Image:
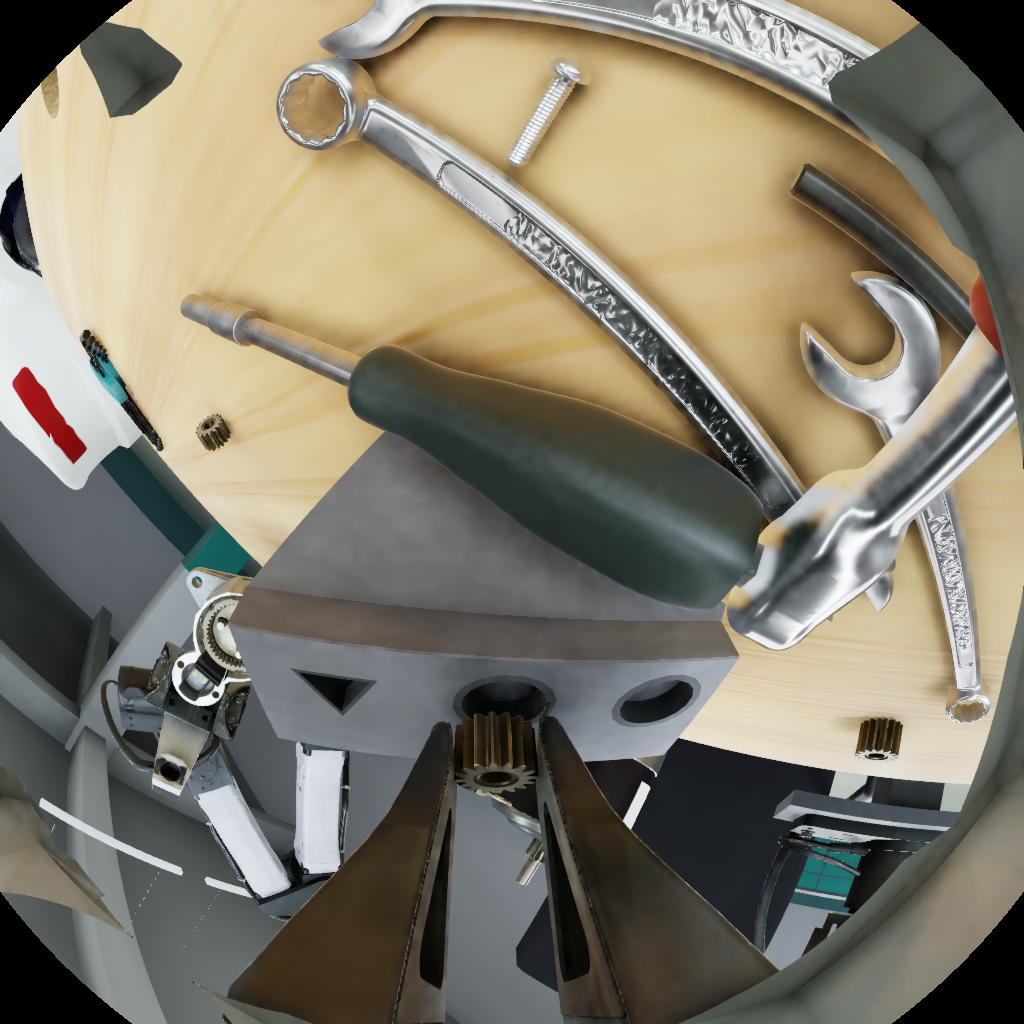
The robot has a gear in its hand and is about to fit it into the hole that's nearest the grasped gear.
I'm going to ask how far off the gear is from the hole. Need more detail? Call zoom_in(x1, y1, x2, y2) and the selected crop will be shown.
zoom_in(400, 640, 590, 830)
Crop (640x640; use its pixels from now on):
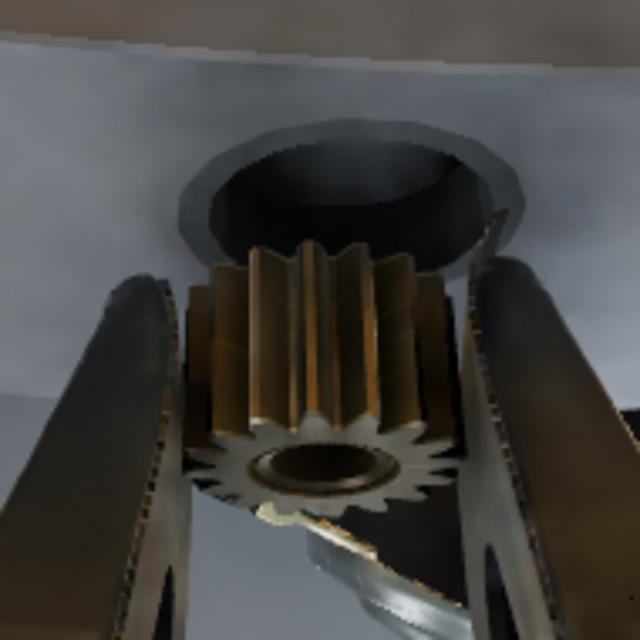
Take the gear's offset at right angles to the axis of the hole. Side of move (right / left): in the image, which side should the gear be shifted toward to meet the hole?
Right
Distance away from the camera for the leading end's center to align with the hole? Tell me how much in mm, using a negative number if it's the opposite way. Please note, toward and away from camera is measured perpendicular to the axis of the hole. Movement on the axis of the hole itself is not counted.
-1.9
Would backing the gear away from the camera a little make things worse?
Yes
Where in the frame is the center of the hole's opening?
(351, 219)
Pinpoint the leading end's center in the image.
(318, 304)
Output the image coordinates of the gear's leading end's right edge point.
(452, 298)
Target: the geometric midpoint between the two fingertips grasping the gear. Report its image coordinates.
(322, 320)
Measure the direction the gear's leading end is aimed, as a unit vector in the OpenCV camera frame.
[-0.05, -0.54, 0.84]
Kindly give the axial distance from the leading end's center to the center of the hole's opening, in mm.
5.9
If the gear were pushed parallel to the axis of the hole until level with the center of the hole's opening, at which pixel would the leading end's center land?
(315, 235)
